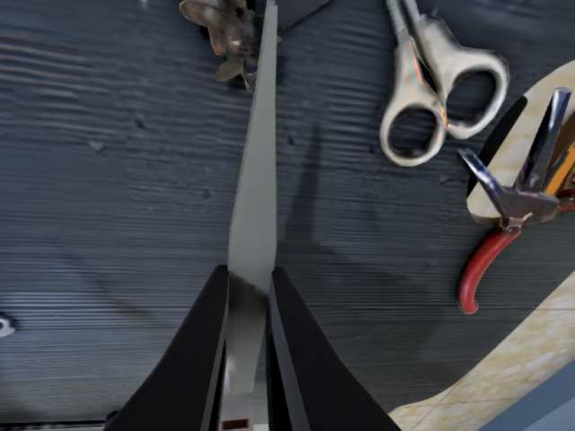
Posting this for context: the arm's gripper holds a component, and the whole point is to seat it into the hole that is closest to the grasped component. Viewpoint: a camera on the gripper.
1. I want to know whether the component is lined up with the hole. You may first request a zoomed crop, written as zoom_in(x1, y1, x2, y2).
zoom_in(190, 291, 330, 431)
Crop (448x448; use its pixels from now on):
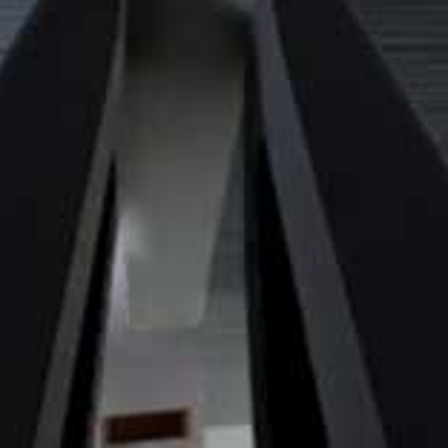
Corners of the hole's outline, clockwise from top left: (108, 417), (183, 410), (184, 436), (107, 444)
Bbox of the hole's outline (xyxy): [107, 410, 184, 444]
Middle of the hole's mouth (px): (146, 427)
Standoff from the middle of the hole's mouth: 39.3 mm

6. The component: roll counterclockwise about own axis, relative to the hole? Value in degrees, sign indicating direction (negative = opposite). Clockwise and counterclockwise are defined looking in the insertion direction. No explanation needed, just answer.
-2

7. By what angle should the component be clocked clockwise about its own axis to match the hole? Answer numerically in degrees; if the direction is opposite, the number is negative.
-2
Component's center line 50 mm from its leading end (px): (184, 35)

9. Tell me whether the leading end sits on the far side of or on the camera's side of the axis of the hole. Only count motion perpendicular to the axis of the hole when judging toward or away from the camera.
Camera's side

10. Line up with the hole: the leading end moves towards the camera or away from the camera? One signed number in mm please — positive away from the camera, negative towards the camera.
+3.6
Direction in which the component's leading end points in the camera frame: [-0.12, 0.78, 0.61]
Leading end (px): (163, 320)

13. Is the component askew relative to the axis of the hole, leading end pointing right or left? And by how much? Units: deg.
Right, 1 degree

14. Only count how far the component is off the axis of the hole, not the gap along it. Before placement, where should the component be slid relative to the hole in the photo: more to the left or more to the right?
It should be slid more to the left.
